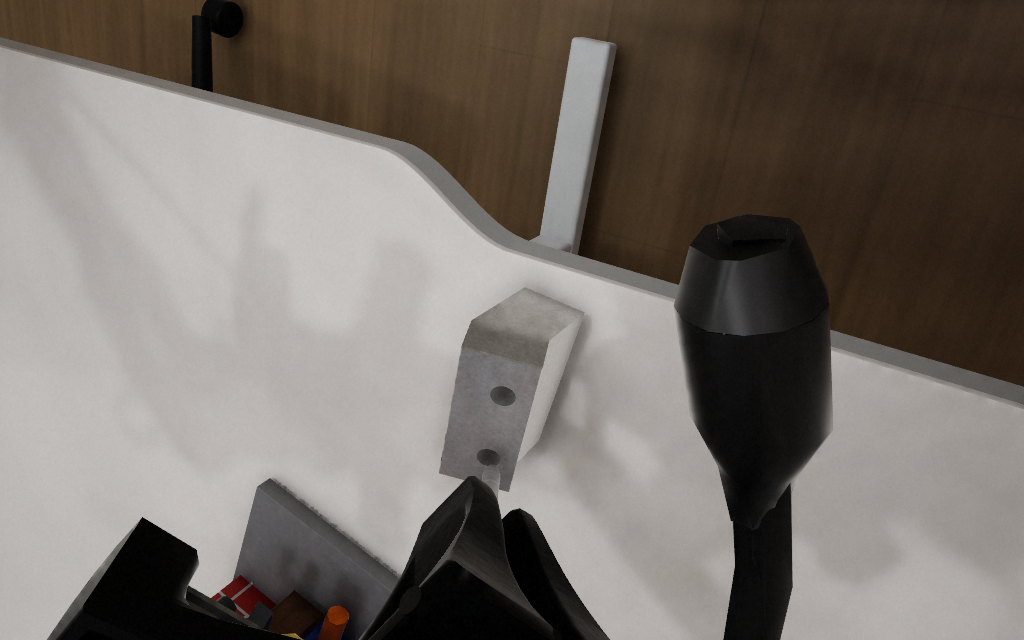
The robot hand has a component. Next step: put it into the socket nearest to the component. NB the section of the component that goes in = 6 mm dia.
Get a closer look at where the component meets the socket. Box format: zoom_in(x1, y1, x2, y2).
zoom_in(440, 420, 540, 520)
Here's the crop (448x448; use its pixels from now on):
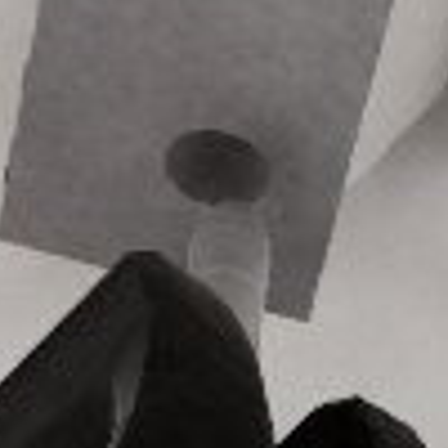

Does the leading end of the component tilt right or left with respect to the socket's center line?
Left

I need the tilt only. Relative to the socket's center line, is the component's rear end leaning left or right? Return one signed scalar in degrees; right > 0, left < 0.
5

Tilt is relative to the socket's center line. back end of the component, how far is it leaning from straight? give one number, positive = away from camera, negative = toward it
-9°

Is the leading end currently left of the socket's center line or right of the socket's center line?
Right

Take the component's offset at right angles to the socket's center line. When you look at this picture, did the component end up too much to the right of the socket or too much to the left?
right
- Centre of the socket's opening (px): (216, 169)
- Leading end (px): (235, 211)
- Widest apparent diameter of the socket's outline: 109 px
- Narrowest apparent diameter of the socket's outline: 74 px
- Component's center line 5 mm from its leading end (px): (229, 254)
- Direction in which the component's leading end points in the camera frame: [0.06, -0.48, 0.88]
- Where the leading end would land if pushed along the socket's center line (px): (245, 177)
